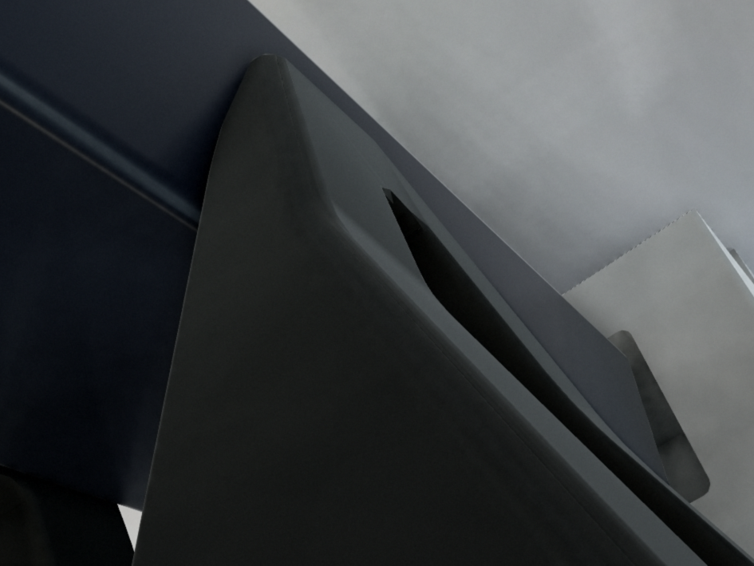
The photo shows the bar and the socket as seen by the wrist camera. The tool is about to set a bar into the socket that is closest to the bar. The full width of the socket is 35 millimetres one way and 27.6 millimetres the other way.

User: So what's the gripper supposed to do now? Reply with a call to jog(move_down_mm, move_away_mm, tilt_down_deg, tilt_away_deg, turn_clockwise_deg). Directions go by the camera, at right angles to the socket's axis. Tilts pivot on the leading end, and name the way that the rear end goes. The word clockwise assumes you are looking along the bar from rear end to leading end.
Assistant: jog(-3.9, 1.8, 1, 2, -9)
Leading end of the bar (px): (543, 485)
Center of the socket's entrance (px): (562, 464)
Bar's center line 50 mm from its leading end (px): (321, 353)
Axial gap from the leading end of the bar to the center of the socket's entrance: 4.7 mm
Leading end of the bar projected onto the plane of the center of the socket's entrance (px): (558, 494)
